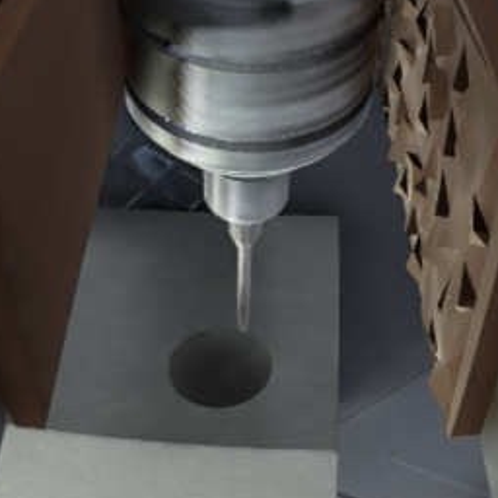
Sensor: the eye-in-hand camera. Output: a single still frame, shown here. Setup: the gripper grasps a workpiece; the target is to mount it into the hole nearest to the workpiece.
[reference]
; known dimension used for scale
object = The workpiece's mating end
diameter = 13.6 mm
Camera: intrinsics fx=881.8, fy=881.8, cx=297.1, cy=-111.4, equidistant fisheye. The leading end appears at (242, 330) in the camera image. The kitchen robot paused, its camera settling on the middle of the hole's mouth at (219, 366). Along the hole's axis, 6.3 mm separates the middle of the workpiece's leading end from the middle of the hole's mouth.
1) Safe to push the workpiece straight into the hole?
Not yet. Swing the workpiece's tail end 3 degrees to the left and 4 degrees away from the viewer, pivoting on its leading end. Shift the workpiece 3.6 mm to the left and 1.2 mm toward the viewer. Then push it straight in.
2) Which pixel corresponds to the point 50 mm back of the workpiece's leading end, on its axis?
(251, 33)
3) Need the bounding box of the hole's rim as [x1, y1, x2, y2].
[167, 328, 272, 408]
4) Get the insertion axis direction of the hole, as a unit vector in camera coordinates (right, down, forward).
[0.01, 0.92, 0.39]
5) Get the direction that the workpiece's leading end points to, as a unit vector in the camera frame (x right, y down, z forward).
[-0.06, 0.89, 0.45]
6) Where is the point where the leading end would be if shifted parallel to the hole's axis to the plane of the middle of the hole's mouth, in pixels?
(245, 357)
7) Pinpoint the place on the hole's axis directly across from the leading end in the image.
(216, 339)
